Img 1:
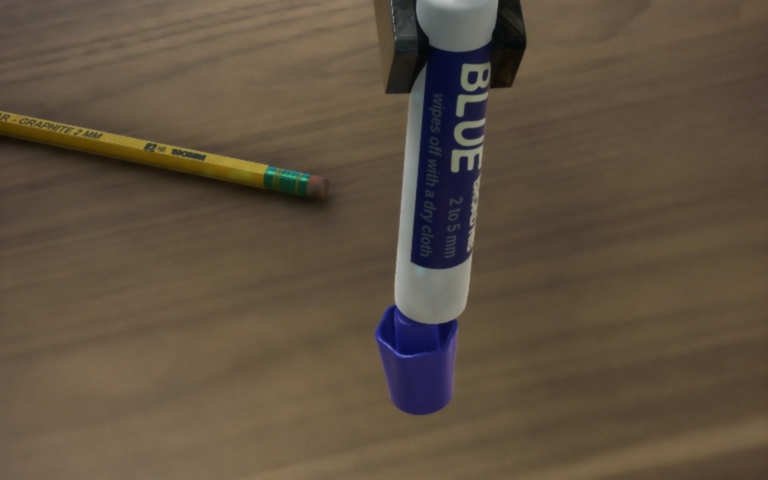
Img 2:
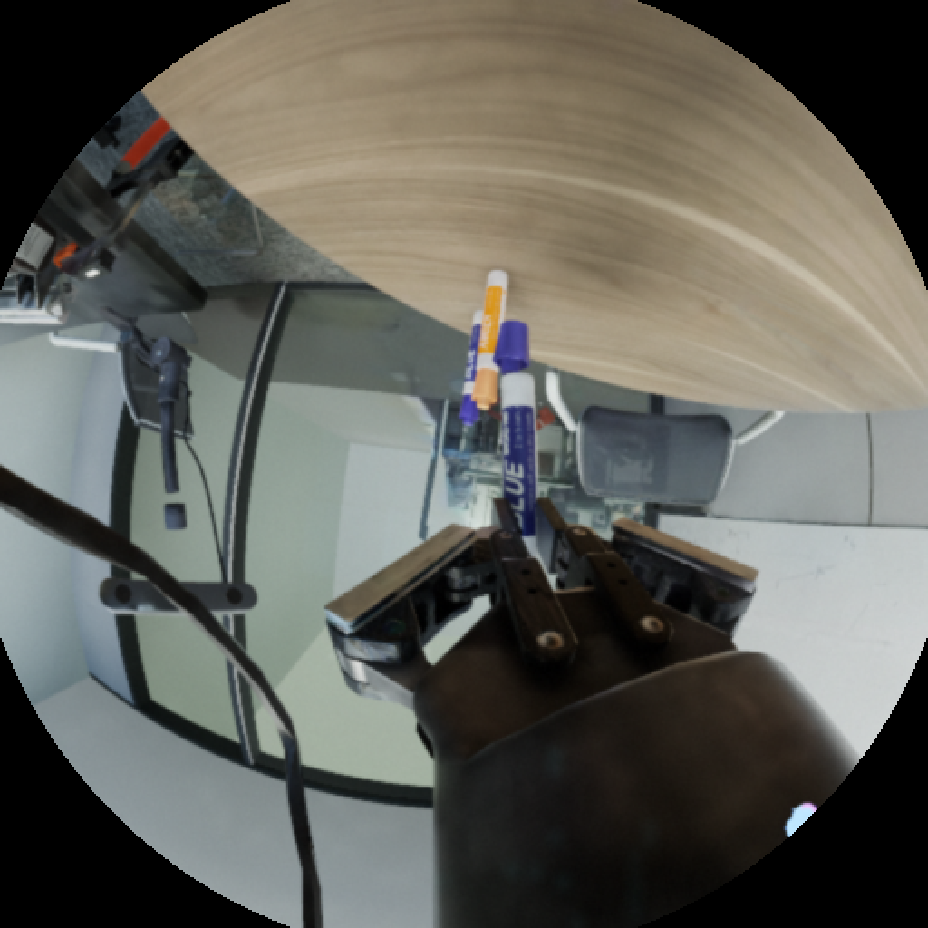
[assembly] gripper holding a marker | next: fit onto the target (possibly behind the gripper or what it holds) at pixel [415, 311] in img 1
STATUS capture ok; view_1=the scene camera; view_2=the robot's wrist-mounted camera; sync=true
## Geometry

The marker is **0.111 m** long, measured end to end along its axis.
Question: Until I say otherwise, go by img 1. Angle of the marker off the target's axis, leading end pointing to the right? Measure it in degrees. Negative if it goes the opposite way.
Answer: -7
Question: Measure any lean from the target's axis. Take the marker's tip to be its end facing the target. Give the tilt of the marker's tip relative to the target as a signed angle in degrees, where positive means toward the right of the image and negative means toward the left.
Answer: -7°
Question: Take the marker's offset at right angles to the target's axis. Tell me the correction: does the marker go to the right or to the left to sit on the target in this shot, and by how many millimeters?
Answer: To the left, 3.8 millimeters
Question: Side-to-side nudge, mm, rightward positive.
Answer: -3.8 mm
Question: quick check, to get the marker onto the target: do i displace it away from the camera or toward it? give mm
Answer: toward the camera, 1.3 mm
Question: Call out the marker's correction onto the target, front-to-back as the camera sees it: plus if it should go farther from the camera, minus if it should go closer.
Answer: -1.3 mm
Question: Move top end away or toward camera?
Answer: toward
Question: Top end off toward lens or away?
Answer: away
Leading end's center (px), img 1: [430, 299]
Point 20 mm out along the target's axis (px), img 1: [410, 252]
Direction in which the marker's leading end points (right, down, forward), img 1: [-0.05, 0.75, 0.66]
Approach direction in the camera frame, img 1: [0.06, 0.70, 0.71]
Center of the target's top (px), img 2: [510, 373]
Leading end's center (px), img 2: [517, 378]
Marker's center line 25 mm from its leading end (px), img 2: [519, 424]
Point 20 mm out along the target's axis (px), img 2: [506, 410]
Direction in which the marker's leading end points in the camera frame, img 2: [0.00, -0.99, 0.13]
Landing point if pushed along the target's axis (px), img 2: [517, 374]
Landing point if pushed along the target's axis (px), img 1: [430, 306]
